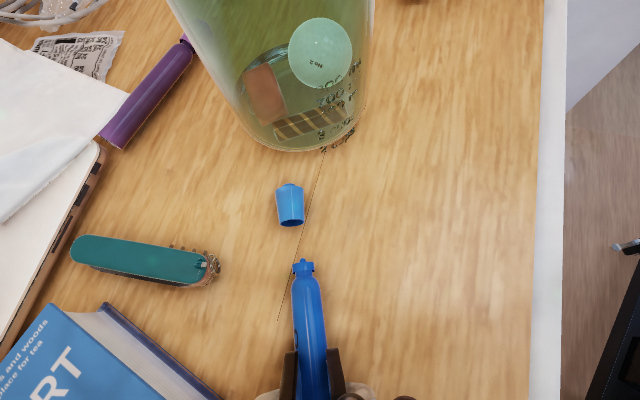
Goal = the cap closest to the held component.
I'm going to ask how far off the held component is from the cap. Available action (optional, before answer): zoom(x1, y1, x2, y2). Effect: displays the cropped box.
zoom(220, 160, 390, 330)
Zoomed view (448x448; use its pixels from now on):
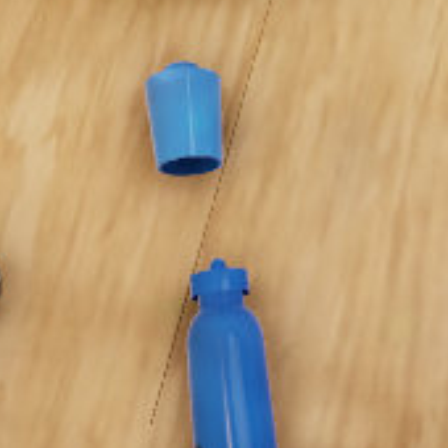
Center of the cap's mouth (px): (189, 166)
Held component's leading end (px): (217, 258)
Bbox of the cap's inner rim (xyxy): [159, 156, 220, 175]
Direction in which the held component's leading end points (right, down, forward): [-0.12, -0.93, 0.36]
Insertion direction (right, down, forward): [-0.11, -0.93, 0.36]
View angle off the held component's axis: 79°
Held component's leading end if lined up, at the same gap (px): (197, 260)
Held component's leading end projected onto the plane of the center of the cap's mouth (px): (208, 164)
